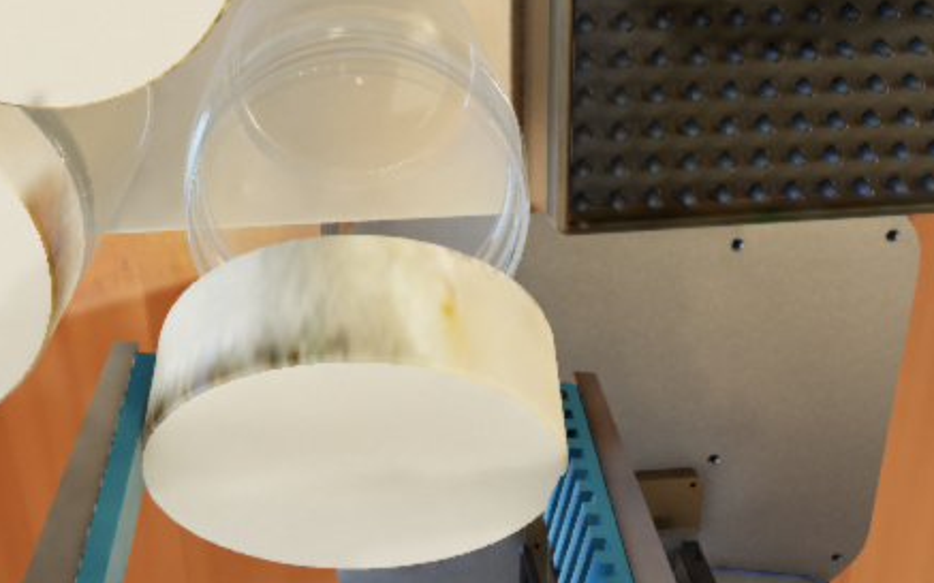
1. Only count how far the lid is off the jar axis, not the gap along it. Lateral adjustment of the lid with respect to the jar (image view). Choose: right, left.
Right
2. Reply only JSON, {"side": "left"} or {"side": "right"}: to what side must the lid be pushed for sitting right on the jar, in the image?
{"side": "right"}
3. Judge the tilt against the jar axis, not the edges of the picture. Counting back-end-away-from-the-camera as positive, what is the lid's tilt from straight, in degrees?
24 degrees
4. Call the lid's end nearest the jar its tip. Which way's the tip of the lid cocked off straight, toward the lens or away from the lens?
Toward
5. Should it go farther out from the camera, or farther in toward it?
Farther in toward the camera, 17.0 mm.
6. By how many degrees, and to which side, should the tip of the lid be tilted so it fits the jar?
3° to the left
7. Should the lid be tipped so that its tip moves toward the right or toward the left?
Its tip should move toward the left.
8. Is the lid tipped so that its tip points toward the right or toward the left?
Its tip points toward the right.
